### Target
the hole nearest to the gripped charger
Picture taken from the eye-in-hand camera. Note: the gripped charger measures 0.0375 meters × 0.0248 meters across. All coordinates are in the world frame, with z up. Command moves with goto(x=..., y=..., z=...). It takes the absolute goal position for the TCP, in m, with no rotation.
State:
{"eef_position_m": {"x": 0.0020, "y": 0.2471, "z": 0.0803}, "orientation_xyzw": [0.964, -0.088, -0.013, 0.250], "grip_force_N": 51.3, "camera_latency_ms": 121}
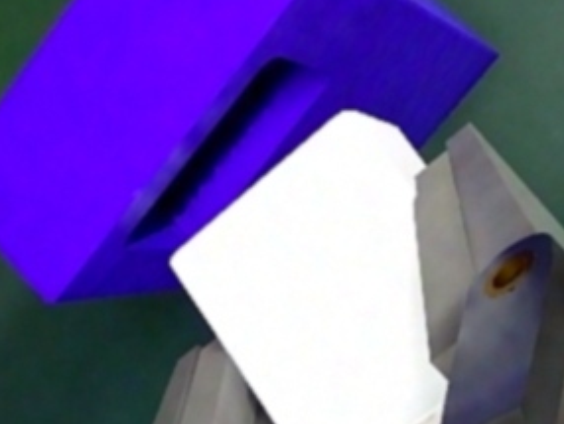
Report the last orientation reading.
[0.964, -0.088, -0.013, 0.250]
